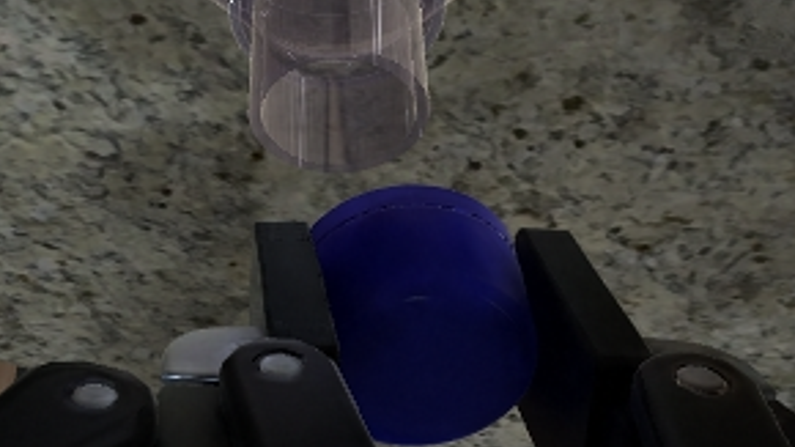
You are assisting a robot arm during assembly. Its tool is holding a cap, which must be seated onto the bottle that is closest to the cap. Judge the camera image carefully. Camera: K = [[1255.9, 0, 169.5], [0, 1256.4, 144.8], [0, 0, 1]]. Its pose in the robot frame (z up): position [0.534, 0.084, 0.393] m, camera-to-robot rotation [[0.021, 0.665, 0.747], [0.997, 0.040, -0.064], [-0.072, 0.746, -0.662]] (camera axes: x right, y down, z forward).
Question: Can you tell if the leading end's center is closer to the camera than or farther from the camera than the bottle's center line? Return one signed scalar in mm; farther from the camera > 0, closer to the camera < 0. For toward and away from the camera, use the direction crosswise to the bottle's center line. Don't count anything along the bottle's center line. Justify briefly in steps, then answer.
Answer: Leading end at (402, 271), bottle at (338, 114)
Gap along the axis ≈ 19.8 mm
Pushed straight on, it lands at (395, 160)
Its miss has a component of 47.9 px farther from the camera
Scale that way ≈ 4.69 px/mm
Offset = 47.9 / 4.69 = 10.2 mm
Answer: 10.2
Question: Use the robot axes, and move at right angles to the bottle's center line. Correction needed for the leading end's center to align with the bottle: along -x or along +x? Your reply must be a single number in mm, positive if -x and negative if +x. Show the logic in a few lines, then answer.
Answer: Move right ≈ -7.8 mm, along [-0.12, 0.99, 0.00]
Move farther from the camera ≈ -10.2 mm, along [0.99, 0.12, 0.00]
x: -7.8 × -0.12 + -10.2 × 0.99 = -9.2 mm
Answer: 9.2
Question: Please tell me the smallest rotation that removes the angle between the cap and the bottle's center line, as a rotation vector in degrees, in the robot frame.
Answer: [3, 13, 0]
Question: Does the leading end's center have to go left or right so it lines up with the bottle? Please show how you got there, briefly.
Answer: Leading end at (402, 271), bottle at (338, 114)
Gap along the axis ≈ 19.8 mm
Pushed straight on, it lands at (395, 160)
Its miss has a component of 55.6 px right
Scale that way ≈ 7.09 px/mm
Offset = 55.6 / 7.09 = 7.8 mm
Answer: left
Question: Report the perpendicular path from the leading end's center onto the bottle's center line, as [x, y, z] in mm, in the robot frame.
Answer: [-9.2, -9.0, 0.0]
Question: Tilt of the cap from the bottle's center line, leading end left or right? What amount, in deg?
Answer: 5° left
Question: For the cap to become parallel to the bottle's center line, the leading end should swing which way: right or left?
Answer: right
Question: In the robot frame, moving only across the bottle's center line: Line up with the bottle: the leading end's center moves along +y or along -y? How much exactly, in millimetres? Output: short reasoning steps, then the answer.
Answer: Move right ≈ -7.8 mm, along [-0.12, 0.99, 0.00]
Move farther from the camera ≈ -10.2 mm, along [0.99, 0.12, 0.00]
y: -7.8 × 0.99 + -10.2 × 0.12 = -8.9 mm
Answer: 8.9 mm -y
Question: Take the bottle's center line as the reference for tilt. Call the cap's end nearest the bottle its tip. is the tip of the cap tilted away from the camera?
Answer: yes
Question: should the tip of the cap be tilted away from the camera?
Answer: no
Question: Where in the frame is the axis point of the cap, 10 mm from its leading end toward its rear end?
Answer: (412, 322)
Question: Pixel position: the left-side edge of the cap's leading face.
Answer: (291, 279)
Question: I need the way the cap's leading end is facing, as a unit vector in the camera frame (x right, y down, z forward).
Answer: [0.02, -0.59, 0.81]
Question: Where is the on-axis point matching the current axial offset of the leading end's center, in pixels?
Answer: (340, 226)
